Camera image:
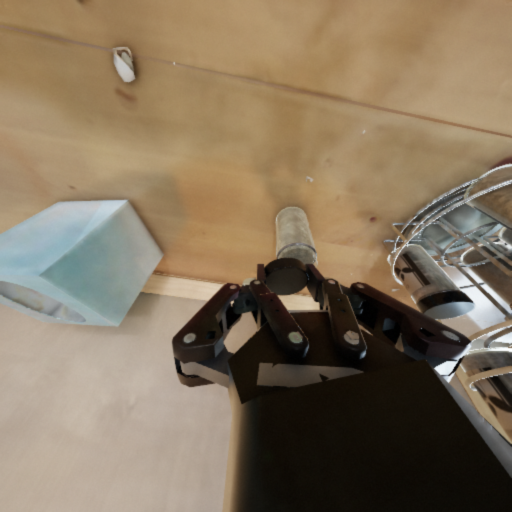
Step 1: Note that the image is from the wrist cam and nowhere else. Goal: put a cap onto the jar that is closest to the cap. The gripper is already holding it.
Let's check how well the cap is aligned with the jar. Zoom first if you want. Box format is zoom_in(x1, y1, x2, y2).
zoom_in(220, 220, 330, 330)
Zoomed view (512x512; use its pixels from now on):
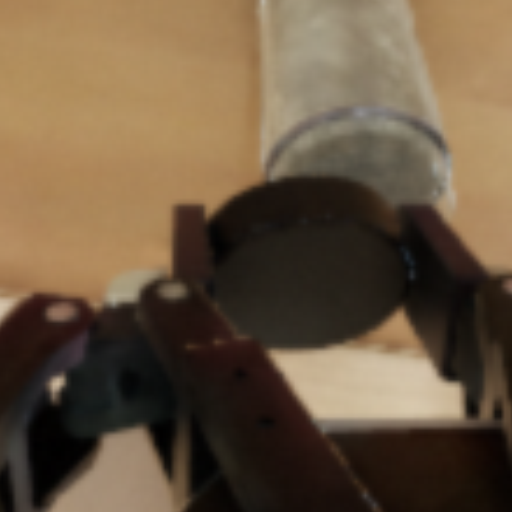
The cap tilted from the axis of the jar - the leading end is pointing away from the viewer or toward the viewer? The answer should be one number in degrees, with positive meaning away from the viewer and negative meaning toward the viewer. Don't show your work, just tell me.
1
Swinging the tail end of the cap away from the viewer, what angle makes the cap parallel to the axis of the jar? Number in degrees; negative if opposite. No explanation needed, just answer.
1
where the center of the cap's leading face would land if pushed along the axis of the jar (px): [295, 217]
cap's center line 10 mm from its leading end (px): [304, 283]
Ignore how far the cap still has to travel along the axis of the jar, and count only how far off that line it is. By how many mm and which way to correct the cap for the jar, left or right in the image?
14.4 mm right
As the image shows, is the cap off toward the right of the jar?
No
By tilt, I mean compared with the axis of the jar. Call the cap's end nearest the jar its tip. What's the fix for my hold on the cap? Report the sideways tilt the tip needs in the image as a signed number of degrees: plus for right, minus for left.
6°
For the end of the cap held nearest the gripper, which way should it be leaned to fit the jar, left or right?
left
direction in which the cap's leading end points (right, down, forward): [-0.02, -0.68, 0.73]
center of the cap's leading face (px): [297, 247]
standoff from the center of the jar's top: 8.8 mm
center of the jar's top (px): [360, 215]
